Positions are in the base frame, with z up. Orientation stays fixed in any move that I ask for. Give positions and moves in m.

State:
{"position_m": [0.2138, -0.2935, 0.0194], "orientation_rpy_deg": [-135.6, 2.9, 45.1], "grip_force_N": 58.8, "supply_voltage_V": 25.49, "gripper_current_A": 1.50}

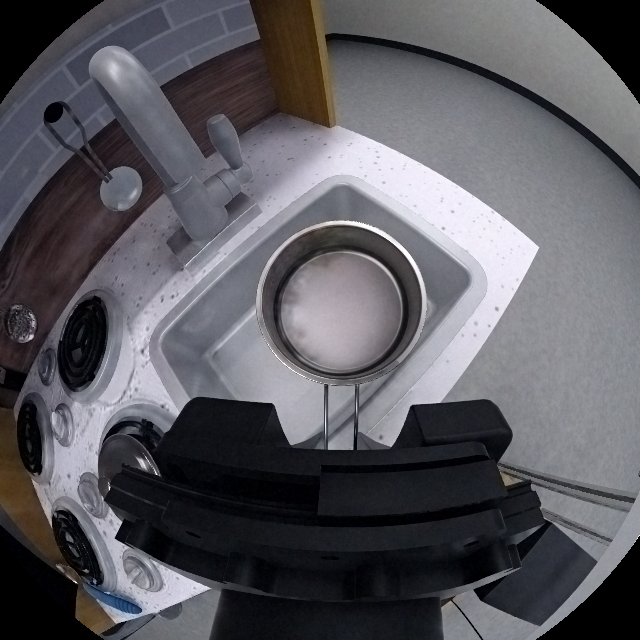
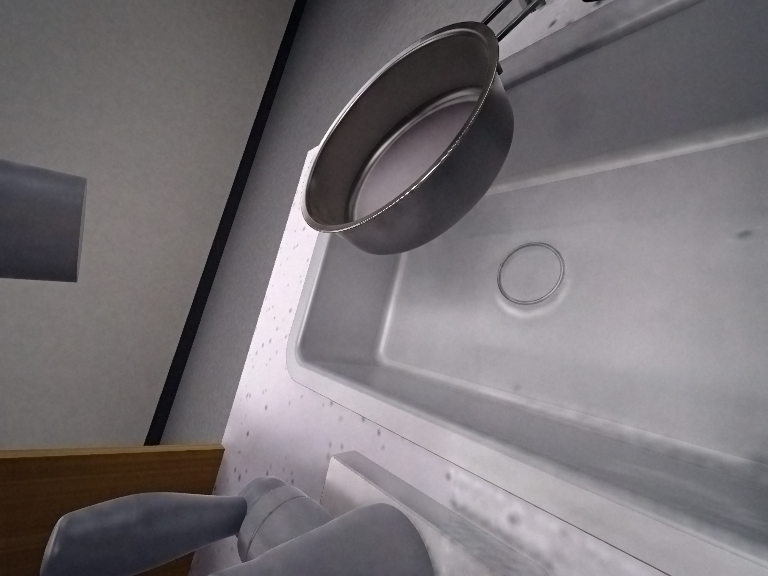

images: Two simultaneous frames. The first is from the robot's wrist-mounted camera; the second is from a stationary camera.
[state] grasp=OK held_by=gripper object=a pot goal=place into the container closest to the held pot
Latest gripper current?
1.50 A
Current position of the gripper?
[0.2138, -0.2935, 0.0194]
